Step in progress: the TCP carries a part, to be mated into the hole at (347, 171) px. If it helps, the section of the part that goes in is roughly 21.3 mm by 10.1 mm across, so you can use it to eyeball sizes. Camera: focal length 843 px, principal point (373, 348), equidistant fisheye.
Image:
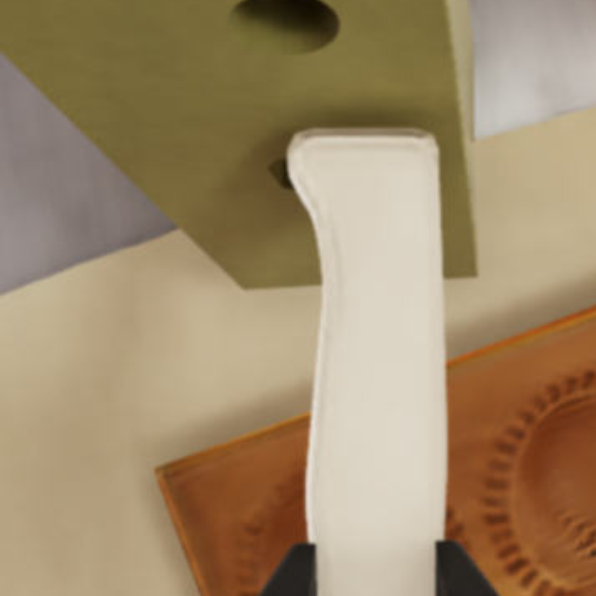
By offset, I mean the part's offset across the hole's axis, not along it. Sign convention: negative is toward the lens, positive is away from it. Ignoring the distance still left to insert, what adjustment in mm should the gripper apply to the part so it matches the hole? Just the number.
16.3

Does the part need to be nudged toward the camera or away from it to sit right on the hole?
Away from it

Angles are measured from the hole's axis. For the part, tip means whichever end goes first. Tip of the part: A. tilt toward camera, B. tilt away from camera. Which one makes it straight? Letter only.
B

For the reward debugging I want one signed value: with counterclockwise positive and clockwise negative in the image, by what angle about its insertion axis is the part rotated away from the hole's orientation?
-10.4°

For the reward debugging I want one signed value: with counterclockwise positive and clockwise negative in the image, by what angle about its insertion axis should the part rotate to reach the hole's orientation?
10.4°

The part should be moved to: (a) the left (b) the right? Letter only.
a
